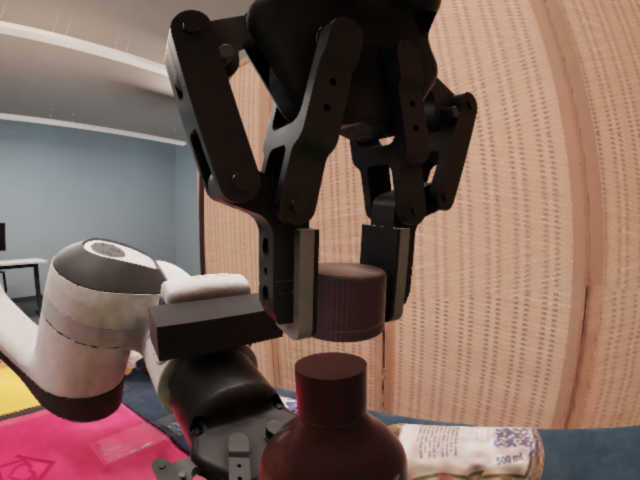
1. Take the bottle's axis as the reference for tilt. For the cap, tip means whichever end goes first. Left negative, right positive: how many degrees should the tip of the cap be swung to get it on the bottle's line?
3°

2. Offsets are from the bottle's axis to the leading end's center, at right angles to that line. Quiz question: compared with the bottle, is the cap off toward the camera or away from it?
Away from it

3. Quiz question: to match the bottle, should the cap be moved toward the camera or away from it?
Toward it

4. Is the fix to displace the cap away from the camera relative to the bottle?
No

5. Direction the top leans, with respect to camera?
Toward the camera.

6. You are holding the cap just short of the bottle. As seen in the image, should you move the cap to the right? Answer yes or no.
No
